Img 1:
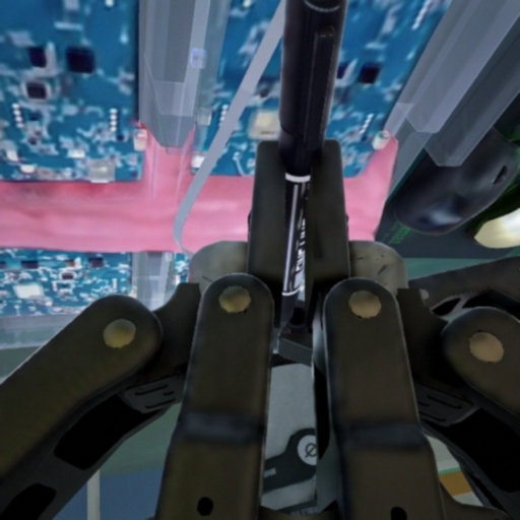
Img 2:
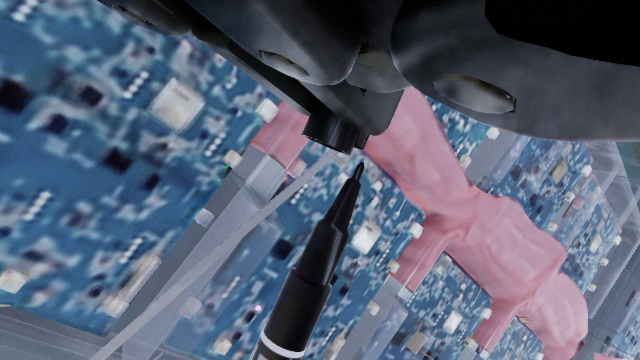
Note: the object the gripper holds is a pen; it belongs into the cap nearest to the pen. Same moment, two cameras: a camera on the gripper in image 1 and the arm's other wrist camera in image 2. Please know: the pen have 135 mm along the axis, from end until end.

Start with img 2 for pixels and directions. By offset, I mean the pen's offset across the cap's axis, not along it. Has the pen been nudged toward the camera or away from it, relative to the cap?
Away from it

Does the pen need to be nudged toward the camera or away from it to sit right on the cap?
Toward it

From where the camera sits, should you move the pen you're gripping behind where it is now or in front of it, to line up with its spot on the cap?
In front

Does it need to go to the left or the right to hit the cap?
left
